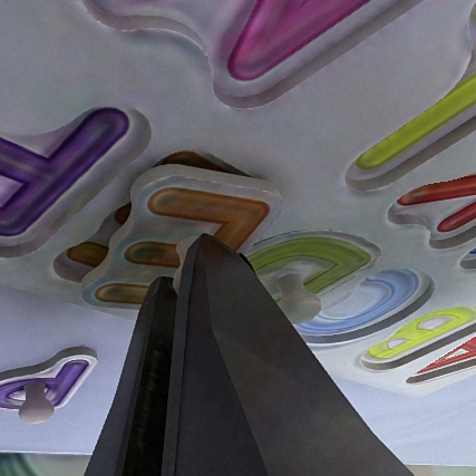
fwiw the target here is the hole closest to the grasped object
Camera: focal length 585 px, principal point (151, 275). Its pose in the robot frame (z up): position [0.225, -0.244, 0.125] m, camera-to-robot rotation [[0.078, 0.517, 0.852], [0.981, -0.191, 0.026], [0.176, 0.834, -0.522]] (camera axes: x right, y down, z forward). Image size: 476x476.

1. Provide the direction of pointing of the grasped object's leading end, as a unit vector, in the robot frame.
[0.01, 0.01, -1.00]
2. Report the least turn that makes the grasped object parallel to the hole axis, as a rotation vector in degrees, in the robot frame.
[0, 0, 0]
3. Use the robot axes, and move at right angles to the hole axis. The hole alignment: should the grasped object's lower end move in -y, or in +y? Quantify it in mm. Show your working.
Move right ≈ -1.7 mm, along [-0.08, 1.00, 0.00]
Move away from the camera ≈ -0.4 mm, along [1.00, 0.08, 0.00]
y: -1.7 × 1.0 + -0.4 × 0.08 = -1.7 mm
Final answer: -y, 1.7 mm
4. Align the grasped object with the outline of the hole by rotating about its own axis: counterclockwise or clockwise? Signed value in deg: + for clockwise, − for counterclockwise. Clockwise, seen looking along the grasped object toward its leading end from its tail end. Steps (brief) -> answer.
Across its leading end, its midline runs from (103, 236) to (235, 251)
Matched to the hole, that would run from (115, 221) to (222, 262)
So it's rolled about 18° counterclockwise
Final answer: 18
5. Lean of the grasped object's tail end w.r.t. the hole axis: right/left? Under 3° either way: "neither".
neither
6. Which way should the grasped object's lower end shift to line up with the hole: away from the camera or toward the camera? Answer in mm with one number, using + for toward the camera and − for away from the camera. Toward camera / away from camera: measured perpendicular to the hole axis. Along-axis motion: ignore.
0.4
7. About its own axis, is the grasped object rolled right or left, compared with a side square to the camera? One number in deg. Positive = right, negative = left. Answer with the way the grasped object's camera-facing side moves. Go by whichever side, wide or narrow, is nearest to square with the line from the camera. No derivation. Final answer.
32
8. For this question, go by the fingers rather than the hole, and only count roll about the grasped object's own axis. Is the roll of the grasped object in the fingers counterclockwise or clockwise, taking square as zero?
Counterclockwise
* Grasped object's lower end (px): (172, 244)
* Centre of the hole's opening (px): (162, 236)
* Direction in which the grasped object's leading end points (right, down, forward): [-0.17, -0.83, 0.53]
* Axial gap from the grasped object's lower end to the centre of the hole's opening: 2.3 mm
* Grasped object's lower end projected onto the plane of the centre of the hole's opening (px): (170, 235)
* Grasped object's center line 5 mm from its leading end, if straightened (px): (177, 263)
